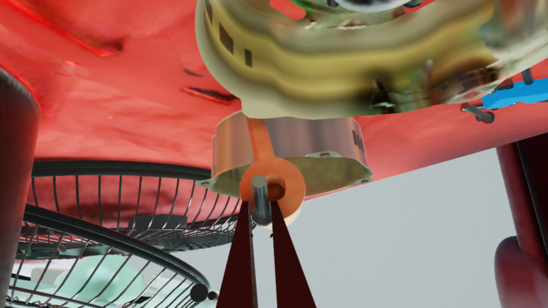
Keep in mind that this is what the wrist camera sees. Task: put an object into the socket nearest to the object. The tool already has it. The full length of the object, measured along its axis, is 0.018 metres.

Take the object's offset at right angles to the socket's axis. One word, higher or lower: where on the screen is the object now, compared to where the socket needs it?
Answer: lower
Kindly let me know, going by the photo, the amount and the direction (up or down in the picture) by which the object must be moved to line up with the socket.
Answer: Up, 10.1 mm
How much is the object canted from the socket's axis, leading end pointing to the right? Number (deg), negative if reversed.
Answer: 1
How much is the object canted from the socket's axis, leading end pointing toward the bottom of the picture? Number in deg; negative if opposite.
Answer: 18
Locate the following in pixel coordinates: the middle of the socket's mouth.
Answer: (272, 187)
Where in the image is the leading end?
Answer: (263, 217)
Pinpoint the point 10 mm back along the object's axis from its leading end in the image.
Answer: (261, 198)
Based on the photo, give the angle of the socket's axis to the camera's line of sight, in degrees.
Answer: 13
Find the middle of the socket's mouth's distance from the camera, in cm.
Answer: 10.6 cm
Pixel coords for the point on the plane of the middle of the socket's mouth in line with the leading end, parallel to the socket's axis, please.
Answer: (265, 222)
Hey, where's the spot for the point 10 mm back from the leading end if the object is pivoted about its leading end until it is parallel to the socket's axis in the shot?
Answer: (261, 211)
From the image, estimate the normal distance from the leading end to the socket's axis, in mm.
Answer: 10.3
